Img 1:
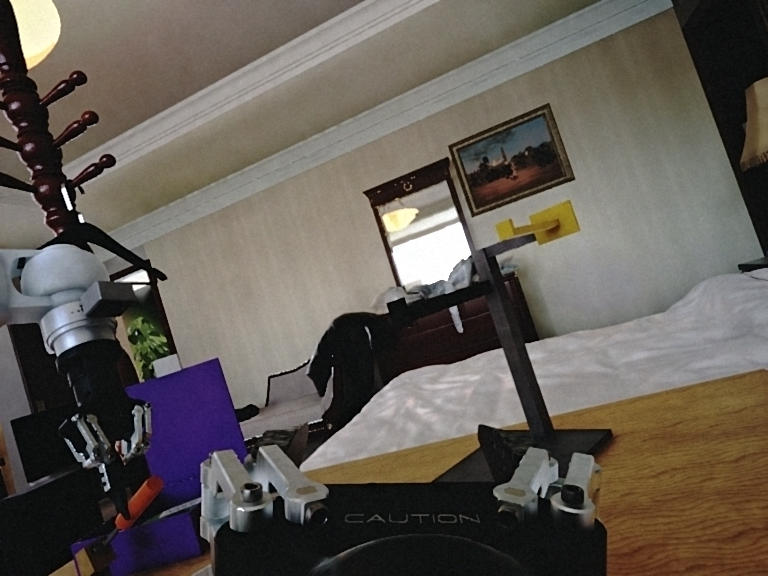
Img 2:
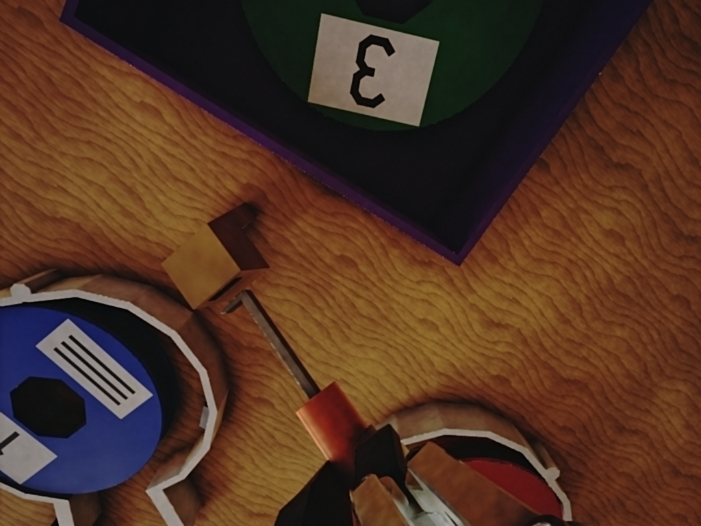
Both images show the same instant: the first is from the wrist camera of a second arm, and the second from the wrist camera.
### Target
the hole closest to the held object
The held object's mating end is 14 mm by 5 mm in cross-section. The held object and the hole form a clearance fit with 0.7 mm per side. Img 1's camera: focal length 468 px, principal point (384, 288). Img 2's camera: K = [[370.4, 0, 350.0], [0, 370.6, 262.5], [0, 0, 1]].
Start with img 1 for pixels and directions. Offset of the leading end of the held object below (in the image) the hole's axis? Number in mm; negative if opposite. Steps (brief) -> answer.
Leading end at (100, 547), hole at (97, 546)
Gap along the axis ≈ 5.4 mm
Pushed straight in, it lands at (97, 549)
Its miss has a component of 2.3 px toward the bottom of the picture
Scale that way ≈ 1.02 px/mm
Offset = 2.3 / 1.02 = 2.3 mm
Answer: 2.3
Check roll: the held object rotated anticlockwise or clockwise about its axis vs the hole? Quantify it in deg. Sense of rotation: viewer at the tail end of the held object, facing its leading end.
clockwise, 3 degrees
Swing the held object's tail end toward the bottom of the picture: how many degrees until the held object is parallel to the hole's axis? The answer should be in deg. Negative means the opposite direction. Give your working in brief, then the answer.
Leading end at (100, 547)
50 mm back along its center line: (119, 523)
If it were straight, that would be at (120, 530)
The difference has a component of 6.0 px toward the top of the picture
At about 1.02 px/mm, that's 6.0 / 1.02 = 5.9 mm
Its tail end leans asin(5.9 / 50) = 7° that way, so its leading end points toward the bottom of the picture
Answer: 7
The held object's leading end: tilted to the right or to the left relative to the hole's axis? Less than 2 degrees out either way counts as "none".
right
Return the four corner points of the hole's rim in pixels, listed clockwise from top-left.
(89, 548), (103, 540), (105, 545), (91, 553)
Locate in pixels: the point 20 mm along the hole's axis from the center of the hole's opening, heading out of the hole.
(105, 540)
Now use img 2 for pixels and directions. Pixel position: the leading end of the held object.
(235, 300)
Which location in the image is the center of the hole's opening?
(225, 289)
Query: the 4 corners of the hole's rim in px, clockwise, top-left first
(207, 301), (235, 278), (243, 277), (215, 299)
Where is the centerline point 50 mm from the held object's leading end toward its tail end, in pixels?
(305, 403)
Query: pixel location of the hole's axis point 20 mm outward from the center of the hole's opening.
(254, 329)
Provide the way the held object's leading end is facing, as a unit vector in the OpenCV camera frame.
[-0.61, -0.76, 0.23]
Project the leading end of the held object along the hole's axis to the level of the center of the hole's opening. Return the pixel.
(227, 289)
